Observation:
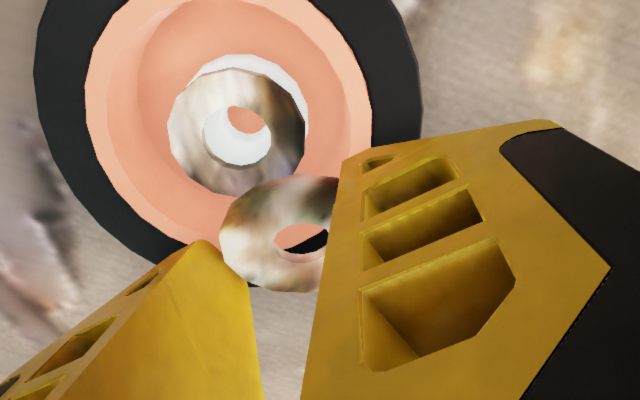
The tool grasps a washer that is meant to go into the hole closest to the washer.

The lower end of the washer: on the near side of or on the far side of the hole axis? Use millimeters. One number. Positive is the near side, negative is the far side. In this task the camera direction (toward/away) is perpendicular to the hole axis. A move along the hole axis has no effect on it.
-14.0
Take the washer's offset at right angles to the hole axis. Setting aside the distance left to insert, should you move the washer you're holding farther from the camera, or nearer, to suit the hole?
Nearer
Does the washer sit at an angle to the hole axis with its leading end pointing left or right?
left
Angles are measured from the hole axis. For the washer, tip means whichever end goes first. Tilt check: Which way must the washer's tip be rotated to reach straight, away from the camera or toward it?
The tip must be rotated 9° away from the camera.
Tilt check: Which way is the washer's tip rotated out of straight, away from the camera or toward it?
The tip is rotated 9° toward the camera.
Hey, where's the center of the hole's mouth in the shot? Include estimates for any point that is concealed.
(228, 136)
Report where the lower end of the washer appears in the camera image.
(302, 234)
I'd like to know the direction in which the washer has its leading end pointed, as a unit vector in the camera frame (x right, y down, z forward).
[-0.08, -0.68, 0.73]
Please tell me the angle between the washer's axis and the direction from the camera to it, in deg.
47°
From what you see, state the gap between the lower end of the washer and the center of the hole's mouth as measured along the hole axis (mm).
4.2 mm
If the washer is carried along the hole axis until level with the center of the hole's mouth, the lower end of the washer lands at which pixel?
(303, 222)
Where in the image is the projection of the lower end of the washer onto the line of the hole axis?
(224, 146)
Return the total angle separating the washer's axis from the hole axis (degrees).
12°
